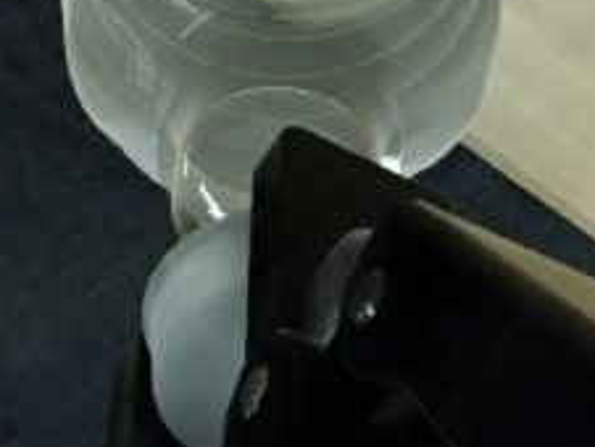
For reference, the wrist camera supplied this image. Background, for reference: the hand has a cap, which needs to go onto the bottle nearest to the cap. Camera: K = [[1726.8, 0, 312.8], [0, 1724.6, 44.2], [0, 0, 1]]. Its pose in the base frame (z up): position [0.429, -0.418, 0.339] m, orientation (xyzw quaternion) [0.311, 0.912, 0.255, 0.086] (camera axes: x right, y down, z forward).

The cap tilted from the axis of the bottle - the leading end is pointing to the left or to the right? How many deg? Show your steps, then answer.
Leading end at [276, 310]
10 mm back along its center line: [282, 373]
If it were straight, that would be at [275, 372]
The difference has a component of 6.7 px to the right
At about 9.55 px/mm, that's 6.7 / 9.55 = 0.7 mm
Its rear end leans asin(0.7 / 10) = 4° that way, so its leading end points to the left
Answer: Left, 4°
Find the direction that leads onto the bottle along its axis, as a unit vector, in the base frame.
[0.00, 0.00, -1.00]
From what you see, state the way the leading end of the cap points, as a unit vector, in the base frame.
[0.04, -0.06, -1.00]
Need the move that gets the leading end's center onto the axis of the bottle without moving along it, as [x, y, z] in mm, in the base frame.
[0.3, -0.1, 0.0]
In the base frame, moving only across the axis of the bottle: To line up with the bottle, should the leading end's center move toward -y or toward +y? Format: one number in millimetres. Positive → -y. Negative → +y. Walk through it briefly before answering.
Move to the right ≈ -0.3 mm, along [-0.77, 0.64, 0.00]
Move away from the viewer ≈ 0.1 mm, along [0.64, 0.77, 0.00]
y: -0.3 × 0.64 + 0.1 × 0.77 = -0.1 mm
Answer: 0.1
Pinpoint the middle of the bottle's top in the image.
[278, 172]
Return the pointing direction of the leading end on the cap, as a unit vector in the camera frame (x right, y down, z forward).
[-0.07, -0.54, 0.84]
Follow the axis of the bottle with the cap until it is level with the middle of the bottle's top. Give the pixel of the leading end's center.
[280, 172]
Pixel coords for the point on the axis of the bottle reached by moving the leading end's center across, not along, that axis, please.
[274, 310]
